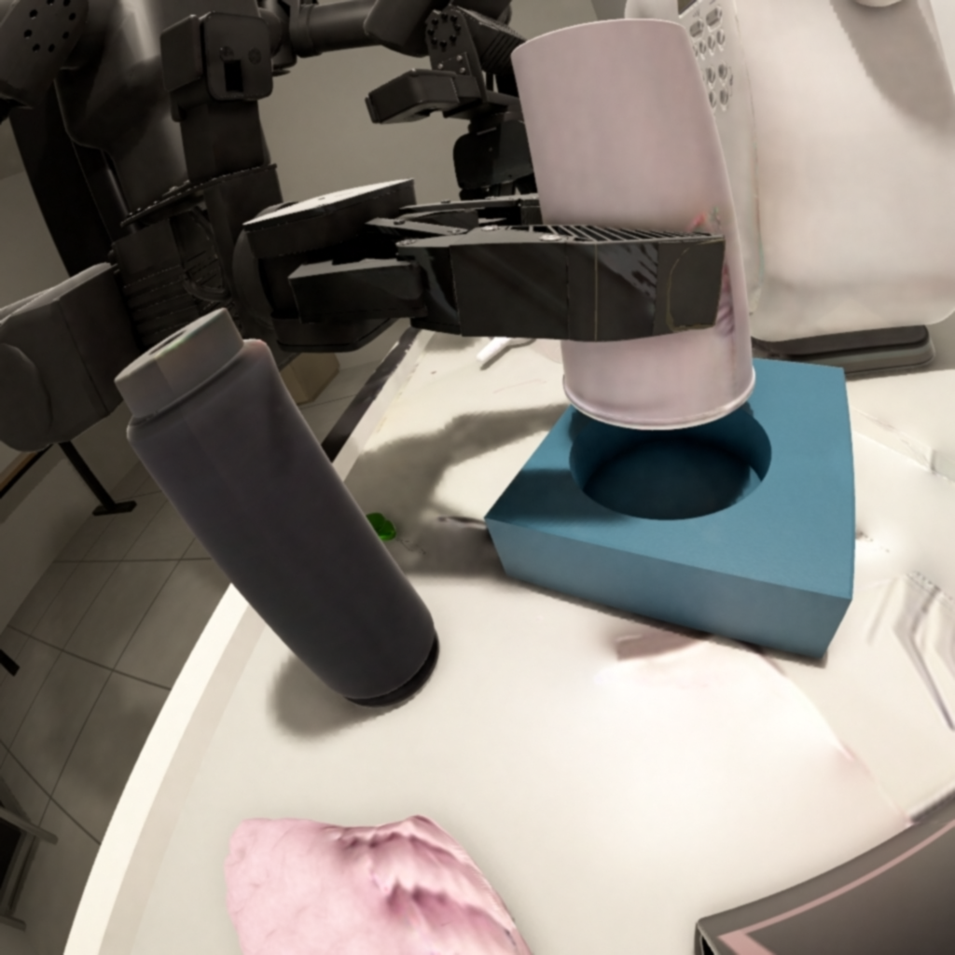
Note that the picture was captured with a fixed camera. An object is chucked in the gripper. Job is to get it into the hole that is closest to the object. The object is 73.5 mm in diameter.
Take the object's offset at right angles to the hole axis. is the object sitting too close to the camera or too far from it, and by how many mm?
too far from the camera, 19.8 mm
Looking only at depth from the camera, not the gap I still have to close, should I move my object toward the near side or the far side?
Toward the near side.
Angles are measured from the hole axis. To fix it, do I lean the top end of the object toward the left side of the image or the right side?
Left side
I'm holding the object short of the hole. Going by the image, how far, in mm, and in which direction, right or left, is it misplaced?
1.9 mm, left
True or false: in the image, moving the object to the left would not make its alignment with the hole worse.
False
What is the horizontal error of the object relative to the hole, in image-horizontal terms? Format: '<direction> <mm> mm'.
left 1.9 mm
